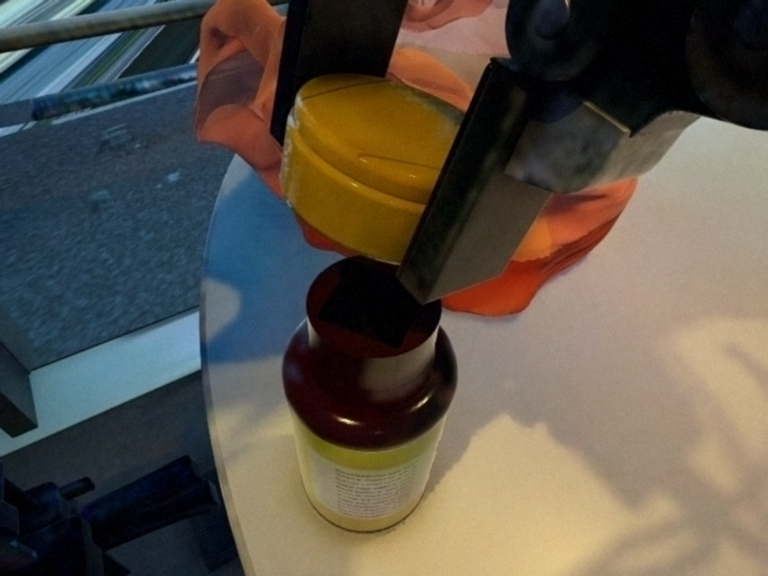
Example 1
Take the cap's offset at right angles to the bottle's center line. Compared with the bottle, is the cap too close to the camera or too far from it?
Too far
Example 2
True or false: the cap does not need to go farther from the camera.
True
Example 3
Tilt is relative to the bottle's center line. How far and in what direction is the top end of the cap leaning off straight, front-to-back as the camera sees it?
7° away from the camera
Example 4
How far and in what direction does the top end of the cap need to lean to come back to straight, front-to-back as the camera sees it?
7° toward the camera
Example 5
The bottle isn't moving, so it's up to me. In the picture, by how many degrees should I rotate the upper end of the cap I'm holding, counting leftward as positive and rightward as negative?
15°
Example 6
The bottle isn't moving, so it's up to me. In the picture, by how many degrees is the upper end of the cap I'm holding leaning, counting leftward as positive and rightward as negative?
-15°
